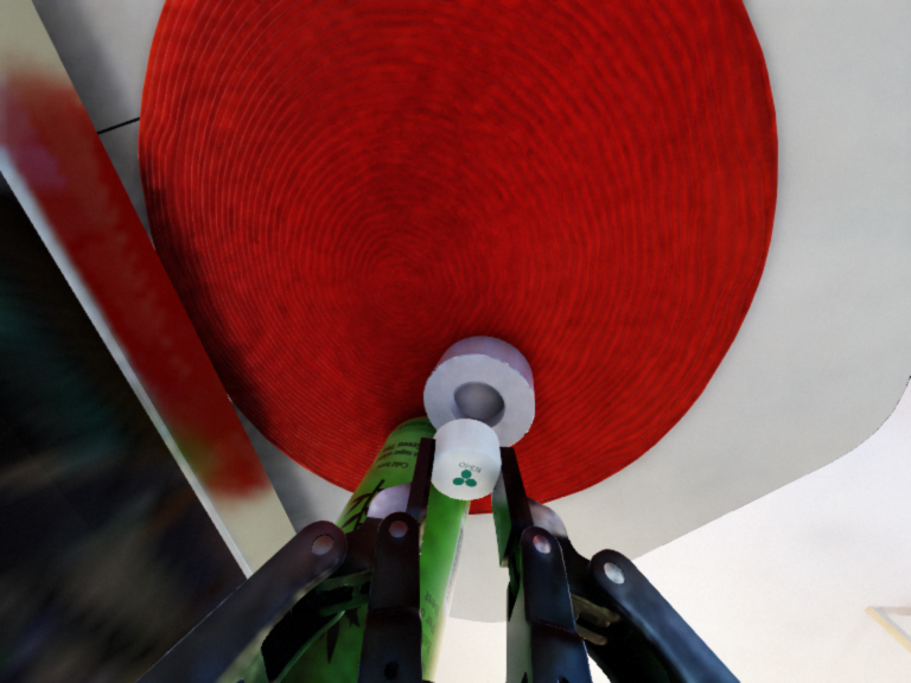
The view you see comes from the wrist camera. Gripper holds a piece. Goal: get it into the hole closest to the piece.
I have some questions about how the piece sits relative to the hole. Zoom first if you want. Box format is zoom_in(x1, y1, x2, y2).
zoom_in(400, 360, 580, 540)
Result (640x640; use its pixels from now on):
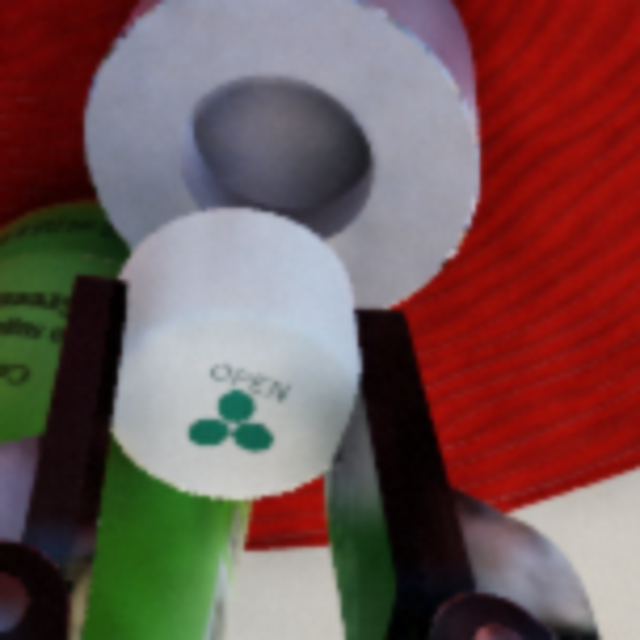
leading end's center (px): (233, 299)
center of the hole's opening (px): (273, 163)
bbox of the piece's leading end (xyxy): [115, 203, 351, 386]
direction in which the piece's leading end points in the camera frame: [0.03, -0.40, 0.91]
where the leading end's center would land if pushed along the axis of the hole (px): (271, 154)

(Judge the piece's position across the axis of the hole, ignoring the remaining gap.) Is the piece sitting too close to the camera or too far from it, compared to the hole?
Too close

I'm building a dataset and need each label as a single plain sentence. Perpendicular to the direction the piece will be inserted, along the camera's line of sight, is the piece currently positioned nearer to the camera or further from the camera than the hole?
It is positioned nearer to the camera.

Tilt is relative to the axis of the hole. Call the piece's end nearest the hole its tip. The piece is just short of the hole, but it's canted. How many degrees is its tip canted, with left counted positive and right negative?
+11.0°
